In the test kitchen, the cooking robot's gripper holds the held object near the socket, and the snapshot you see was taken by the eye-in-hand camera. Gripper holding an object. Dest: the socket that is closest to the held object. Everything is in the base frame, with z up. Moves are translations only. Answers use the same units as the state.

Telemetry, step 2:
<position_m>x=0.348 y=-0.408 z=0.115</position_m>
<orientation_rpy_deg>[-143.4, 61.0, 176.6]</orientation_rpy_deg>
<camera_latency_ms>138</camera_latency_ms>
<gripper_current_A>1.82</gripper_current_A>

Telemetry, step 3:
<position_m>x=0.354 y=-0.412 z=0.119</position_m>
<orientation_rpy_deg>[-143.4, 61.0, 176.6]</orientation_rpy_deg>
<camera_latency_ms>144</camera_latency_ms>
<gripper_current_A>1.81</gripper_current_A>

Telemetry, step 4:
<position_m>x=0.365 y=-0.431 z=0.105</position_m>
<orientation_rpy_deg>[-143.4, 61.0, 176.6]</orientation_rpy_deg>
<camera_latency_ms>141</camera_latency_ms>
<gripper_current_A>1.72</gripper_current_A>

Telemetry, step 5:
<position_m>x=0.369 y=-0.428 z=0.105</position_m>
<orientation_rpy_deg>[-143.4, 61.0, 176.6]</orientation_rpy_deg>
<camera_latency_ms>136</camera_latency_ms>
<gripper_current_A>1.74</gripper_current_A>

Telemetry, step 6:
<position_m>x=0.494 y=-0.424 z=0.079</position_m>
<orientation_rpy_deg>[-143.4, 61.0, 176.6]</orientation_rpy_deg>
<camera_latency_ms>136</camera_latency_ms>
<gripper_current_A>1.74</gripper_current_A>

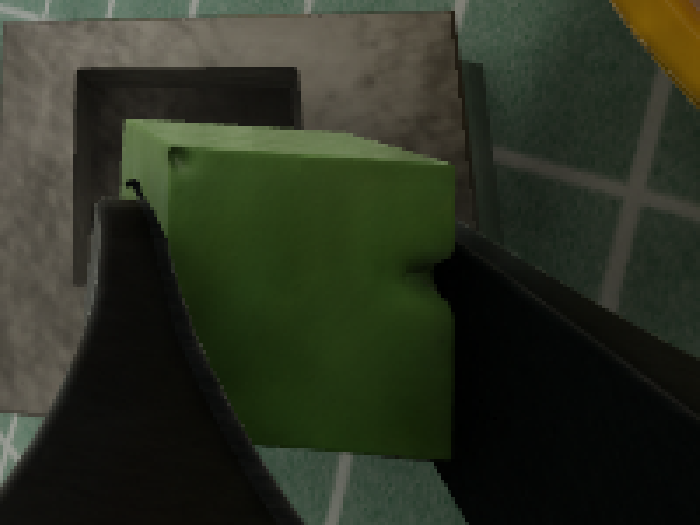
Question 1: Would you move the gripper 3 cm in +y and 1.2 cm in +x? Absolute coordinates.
x=0.506 y=-0.394 z=0.079
